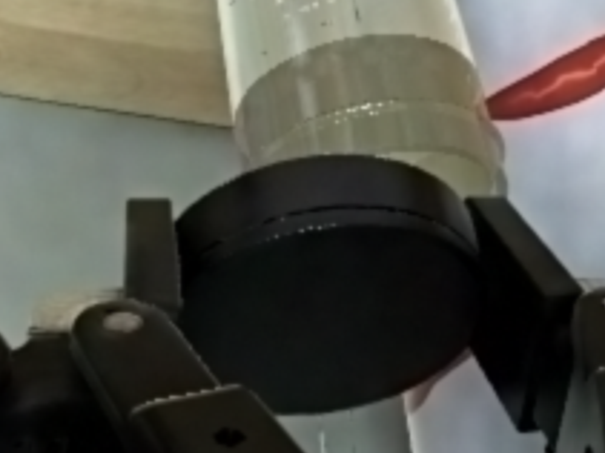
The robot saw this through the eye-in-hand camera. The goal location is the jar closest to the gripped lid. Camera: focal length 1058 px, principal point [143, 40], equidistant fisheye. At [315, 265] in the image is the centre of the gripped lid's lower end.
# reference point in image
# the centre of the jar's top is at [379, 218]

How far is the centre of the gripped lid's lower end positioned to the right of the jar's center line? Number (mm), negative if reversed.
-12
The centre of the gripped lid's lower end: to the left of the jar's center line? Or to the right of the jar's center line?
left
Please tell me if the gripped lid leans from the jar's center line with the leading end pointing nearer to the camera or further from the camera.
further
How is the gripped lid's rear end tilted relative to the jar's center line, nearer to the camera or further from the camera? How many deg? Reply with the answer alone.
nearer, 12 degrees
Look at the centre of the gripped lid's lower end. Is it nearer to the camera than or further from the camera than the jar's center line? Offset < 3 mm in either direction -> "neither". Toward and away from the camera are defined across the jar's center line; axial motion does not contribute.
nearer
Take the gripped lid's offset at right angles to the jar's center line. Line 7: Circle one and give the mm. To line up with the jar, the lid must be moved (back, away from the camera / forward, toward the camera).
Back, away from the camera, 11 mm
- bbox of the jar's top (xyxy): [246, 144, 506, 278]
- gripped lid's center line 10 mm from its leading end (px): [324, 316]
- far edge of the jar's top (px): [385, 273]
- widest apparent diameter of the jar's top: 263 px
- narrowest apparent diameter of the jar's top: 122 px
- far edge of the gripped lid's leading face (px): [334, 350]
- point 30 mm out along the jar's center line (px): [409, 381]
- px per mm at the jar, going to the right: 5.8
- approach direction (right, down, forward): [-0.05, -0.78, 0.63]
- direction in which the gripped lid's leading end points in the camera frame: [-0.02, -0.63, 0.77]
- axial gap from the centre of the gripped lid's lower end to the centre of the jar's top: 12 mm
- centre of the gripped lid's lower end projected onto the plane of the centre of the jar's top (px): [305, 199]
